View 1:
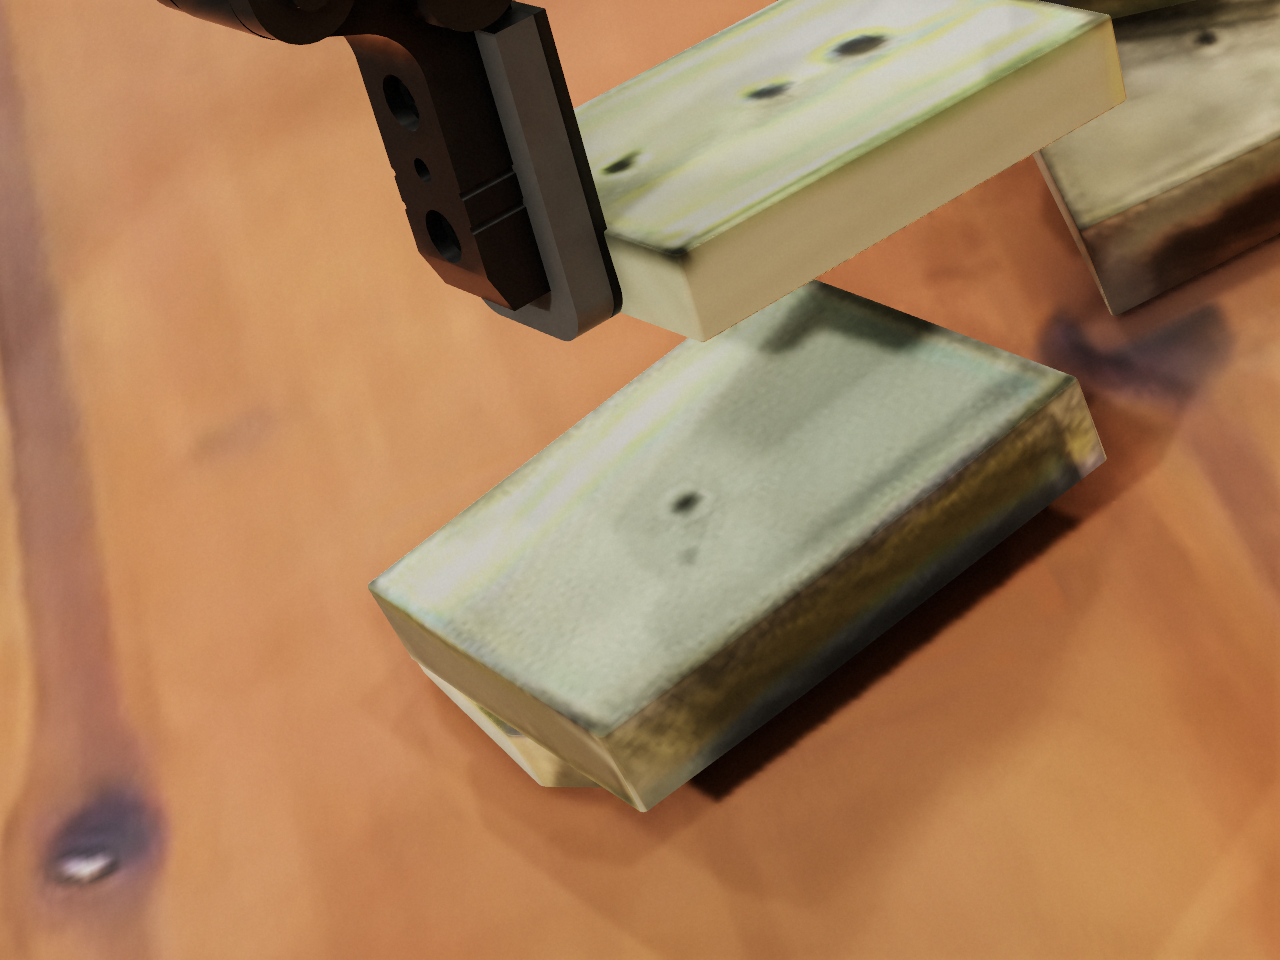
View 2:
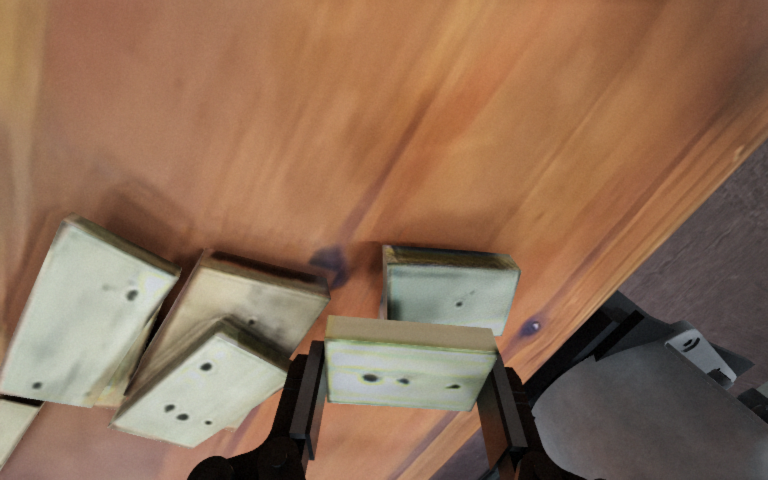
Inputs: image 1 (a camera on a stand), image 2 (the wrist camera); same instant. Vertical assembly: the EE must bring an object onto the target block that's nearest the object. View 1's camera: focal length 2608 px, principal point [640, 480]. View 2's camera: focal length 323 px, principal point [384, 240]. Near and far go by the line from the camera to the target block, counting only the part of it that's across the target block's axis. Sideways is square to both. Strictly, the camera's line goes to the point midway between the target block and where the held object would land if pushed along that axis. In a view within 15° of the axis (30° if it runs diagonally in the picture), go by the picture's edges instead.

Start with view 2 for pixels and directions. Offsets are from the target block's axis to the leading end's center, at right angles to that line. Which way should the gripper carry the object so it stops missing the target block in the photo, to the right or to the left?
It should carry it to the right.
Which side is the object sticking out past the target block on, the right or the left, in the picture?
left
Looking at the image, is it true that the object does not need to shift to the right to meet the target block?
No
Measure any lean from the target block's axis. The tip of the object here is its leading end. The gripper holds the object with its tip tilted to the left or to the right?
The tip is tilted to the right.
